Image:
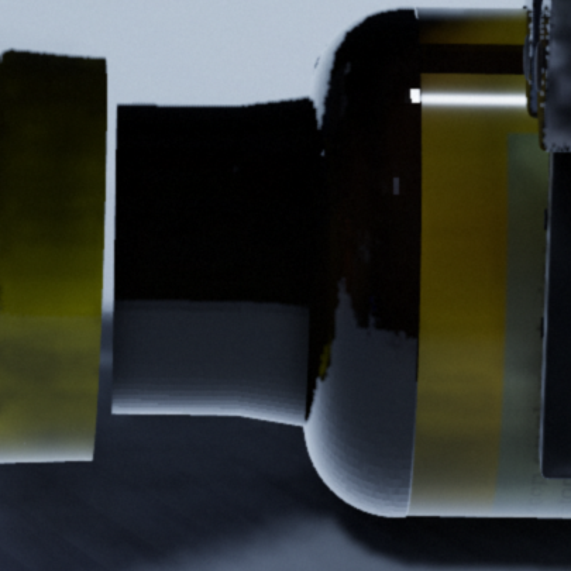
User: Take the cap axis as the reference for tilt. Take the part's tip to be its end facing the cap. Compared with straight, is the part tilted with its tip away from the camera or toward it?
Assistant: It's tilted with its tip away from the camera.
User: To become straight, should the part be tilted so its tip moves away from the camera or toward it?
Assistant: It should be tilted so its tip moves toward the camera.
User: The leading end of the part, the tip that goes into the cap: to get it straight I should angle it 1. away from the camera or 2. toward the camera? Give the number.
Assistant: 2
